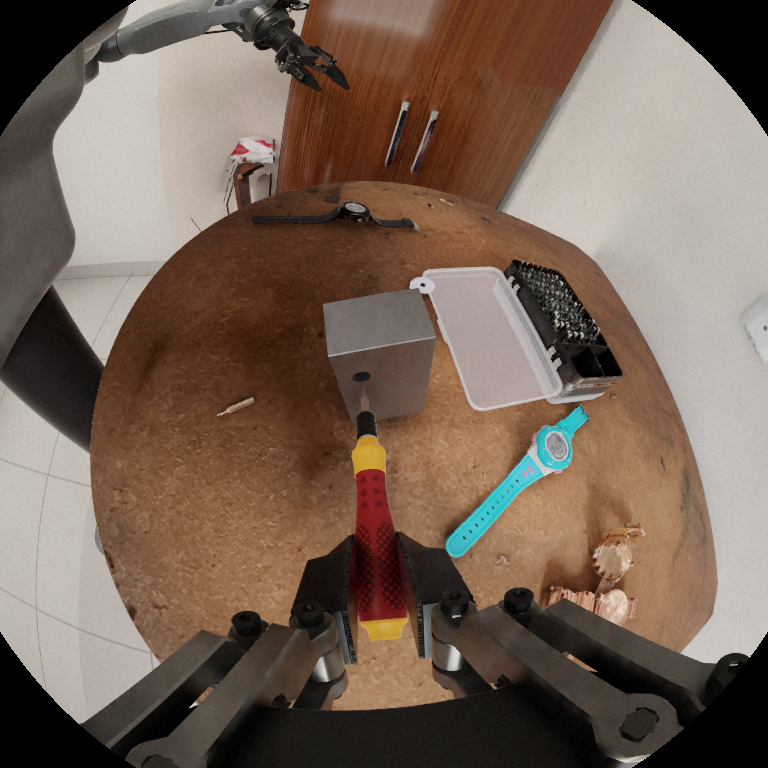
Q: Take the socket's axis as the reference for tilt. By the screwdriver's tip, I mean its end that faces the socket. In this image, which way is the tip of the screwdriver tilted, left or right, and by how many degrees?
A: Right, 4.3 degrees
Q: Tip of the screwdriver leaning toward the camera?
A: No
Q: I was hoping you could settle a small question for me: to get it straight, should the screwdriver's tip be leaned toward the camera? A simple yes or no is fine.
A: Yes
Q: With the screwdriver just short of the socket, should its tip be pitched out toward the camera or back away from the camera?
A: Out toward the camera
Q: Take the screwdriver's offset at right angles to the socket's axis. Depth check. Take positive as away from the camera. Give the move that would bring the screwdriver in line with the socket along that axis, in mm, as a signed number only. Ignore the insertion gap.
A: -9
